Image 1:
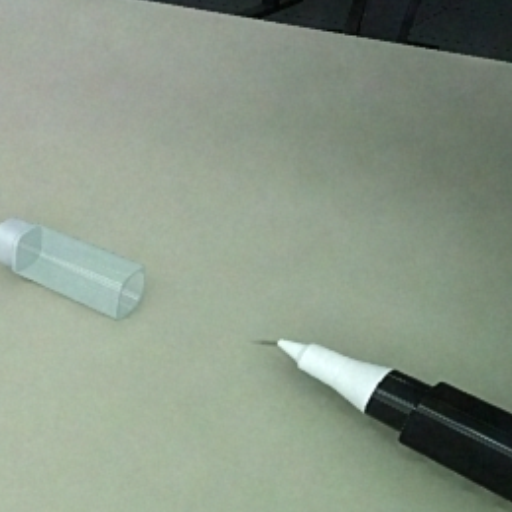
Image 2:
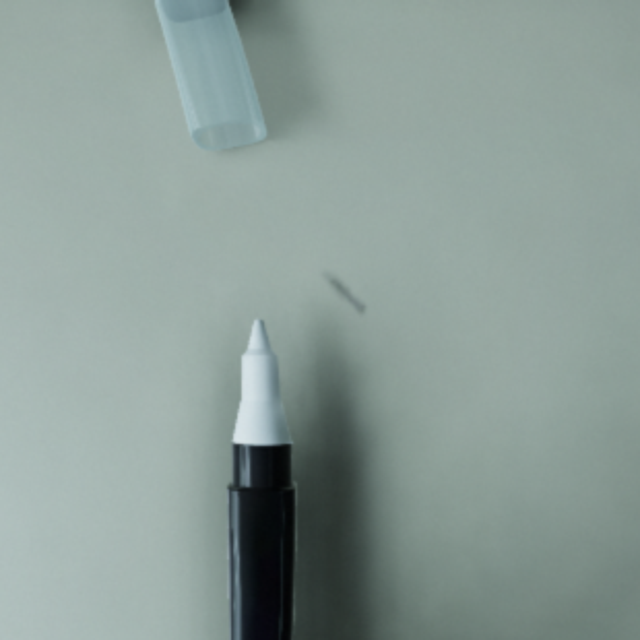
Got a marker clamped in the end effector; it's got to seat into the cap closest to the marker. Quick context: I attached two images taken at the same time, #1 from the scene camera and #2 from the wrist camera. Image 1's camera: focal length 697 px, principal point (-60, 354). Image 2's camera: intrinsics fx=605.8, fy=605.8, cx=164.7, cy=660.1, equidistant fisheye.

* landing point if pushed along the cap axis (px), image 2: (216, 128)
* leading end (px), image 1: (277, 341)
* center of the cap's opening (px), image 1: (131, 292)
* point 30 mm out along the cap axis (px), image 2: (271, 324)
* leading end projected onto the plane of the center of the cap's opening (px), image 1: (131, 280)
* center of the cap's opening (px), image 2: (229, 135)

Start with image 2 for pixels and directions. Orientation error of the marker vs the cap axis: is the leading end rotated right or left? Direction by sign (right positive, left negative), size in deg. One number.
8

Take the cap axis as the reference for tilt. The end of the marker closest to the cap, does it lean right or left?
It leans right.
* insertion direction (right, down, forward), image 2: [-0.19, -0.89, -0.41]
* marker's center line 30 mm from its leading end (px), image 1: (466, 435)
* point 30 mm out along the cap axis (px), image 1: (279, 356)
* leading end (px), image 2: (258, 317)

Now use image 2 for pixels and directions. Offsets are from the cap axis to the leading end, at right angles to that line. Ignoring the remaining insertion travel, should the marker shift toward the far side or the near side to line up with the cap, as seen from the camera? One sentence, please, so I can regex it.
It should shift toward the far side.

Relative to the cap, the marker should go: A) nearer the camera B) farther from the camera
B
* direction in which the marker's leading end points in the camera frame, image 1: [-0.62, -0.47, 0.63]
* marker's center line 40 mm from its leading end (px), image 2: (262, 594)
